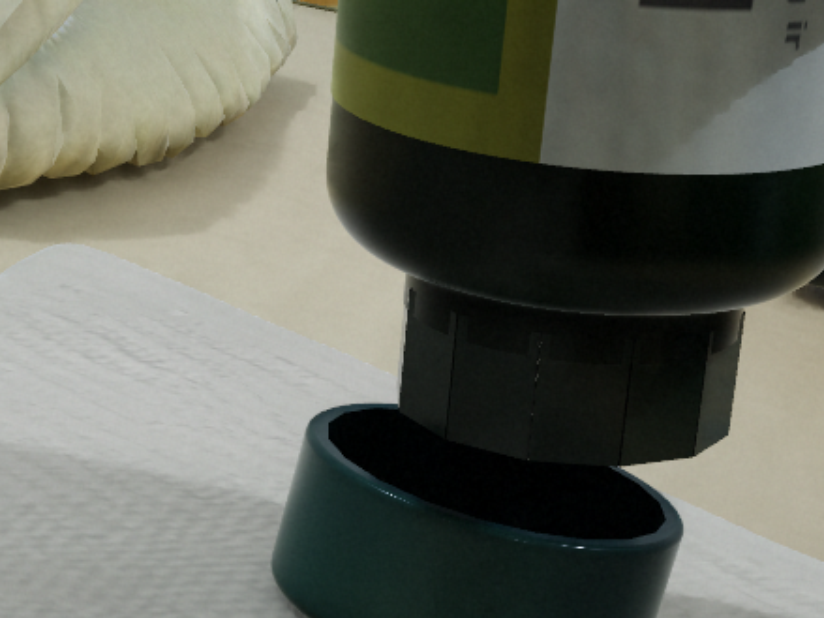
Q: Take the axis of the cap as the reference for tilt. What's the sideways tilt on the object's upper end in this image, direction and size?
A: Left, 9°
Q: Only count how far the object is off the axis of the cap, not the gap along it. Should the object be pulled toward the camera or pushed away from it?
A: pulled
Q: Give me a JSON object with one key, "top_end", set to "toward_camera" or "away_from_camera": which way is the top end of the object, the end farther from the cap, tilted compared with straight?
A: {"top_end": "toward_camera"}
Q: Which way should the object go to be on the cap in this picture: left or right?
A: left
